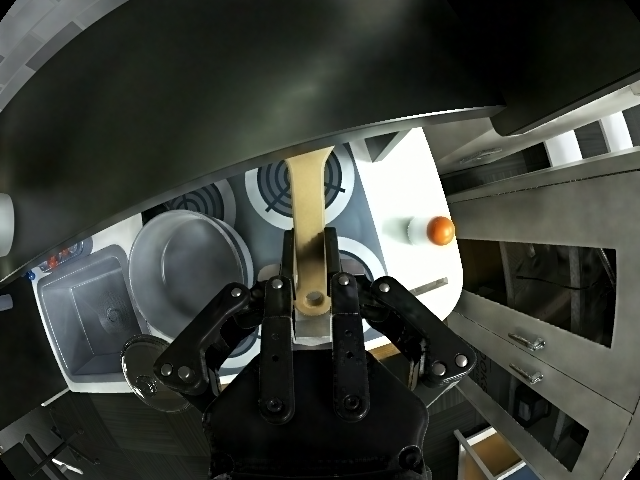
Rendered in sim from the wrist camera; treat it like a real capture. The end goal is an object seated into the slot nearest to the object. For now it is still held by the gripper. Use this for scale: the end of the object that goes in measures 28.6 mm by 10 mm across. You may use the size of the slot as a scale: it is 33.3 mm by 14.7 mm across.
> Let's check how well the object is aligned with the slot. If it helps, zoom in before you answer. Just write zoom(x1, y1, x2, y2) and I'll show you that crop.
zoom(190, 170, 370, 350)
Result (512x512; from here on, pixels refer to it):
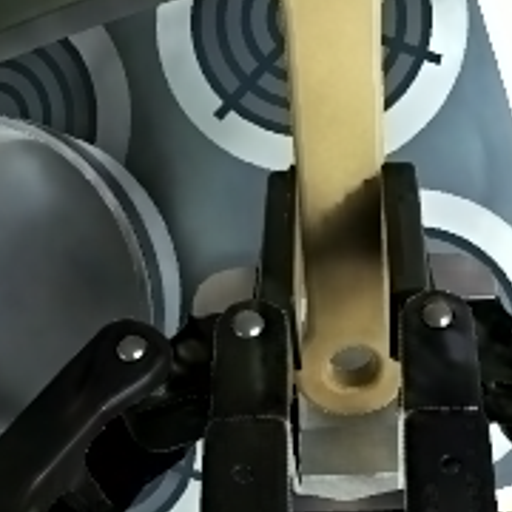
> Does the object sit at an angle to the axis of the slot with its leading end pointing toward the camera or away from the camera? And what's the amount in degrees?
Toward, 8 degrees
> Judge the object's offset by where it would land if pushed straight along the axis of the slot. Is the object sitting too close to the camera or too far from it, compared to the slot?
Too close
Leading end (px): (353, 405)
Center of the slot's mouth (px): (360, 405)
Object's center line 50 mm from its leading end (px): (342, 221)
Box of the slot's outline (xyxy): [293, 382, 429, 428]
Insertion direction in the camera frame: [0.02, 0.87, 0.50]
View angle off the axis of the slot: 45 degrees
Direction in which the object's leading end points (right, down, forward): [0.04, 0.92, 0.38]
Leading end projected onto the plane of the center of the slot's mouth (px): (354, 413)
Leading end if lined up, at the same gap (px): (360, 397)
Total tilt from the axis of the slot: 8 degrees
